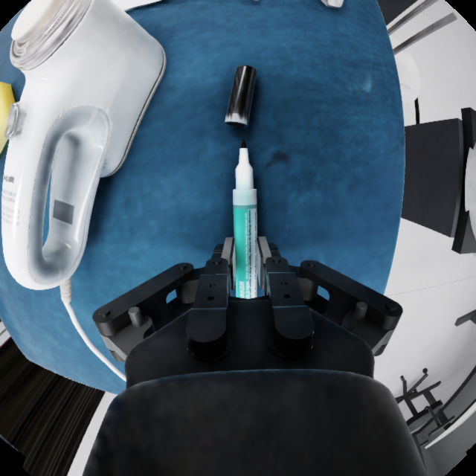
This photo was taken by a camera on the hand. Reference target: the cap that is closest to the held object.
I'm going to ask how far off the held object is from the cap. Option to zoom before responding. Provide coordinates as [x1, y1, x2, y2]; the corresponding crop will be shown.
[220, 110, 320, 210]
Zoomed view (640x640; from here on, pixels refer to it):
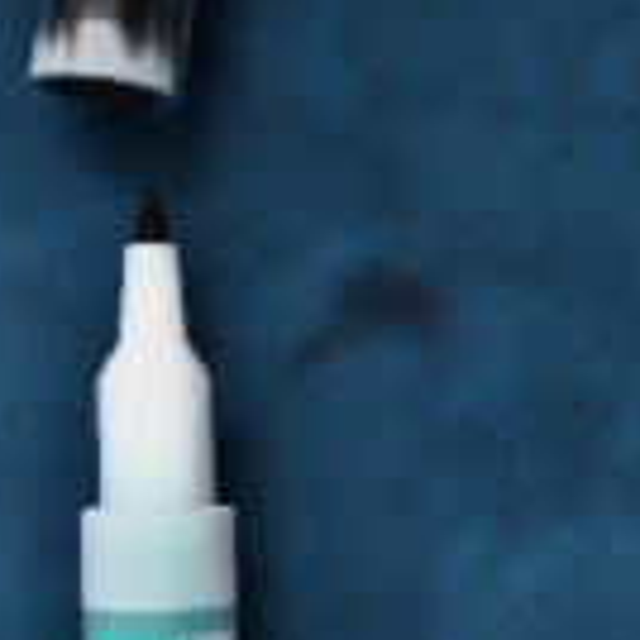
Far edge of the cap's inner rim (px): [102, 105]
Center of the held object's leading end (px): [149, 193]
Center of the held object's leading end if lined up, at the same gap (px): [87, 183]

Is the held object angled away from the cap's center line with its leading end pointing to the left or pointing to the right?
Left

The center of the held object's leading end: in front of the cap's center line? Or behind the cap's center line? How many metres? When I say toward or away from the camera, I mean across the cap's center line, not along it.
Can't tell exactly from this view: somewhere between 0.006 m in front and 0.005 m behind. I'd look again from closer, or from another side.
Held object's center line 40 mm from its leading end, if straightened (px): [87, 558]
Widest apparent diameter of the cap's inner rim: 117 px
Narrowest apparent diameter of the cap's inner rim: 24 px
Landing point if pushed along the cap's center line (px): [164, 103]
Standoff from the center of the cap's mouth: 0.010 m
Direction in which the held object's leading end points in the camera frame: [-0.03, -0.97, -0.25]
